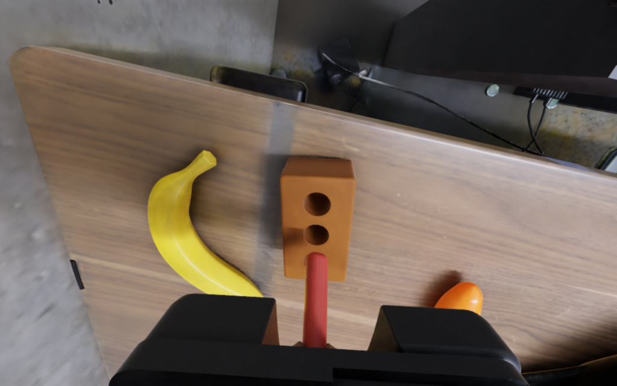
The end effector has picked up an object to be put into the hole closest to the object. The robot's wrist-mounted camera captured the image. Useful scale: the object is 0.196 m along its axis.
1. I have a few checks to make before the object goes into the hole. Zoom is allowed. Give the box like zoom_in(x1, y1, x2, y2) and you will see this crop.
zoom_in(230, 180, 420, 370)
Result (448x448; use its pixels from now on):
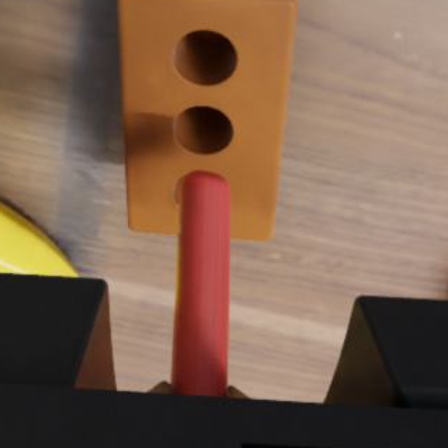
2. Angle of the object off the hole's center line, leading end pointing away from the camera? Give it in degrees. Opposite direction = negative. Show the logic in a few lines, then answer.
Leading end at (205, 175)
50 mm back along its center line: (184, 358)
If it were straight, that would be at (193, 323)
The difference has a component of 46.7 px farther from the camera
At about 2.77 px/mm, that's 46.7 / 2.77 = 16.9 mm
Its rear end leans asin(16.9 / 50) = 20° that way, so its leading end points closer to the camera
So: -20
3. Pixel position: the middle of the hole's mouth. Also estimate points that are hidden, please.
(202, 131)
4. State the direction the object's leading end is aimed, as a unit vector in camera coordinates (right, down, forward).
[0.13, -0.72, 0.68]
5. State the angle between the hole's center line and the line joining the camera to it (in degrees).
37°
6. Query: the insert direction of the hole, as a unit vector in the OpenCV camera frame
[0.08, -0.45, 0.89]
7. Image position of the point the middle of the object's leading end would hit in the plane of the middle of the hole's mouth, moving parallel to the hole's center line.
(209, 131)
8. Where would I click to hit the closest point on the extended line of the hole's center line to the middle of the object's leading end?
(198, 175)
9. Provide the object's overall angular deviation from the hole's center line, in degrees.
20°
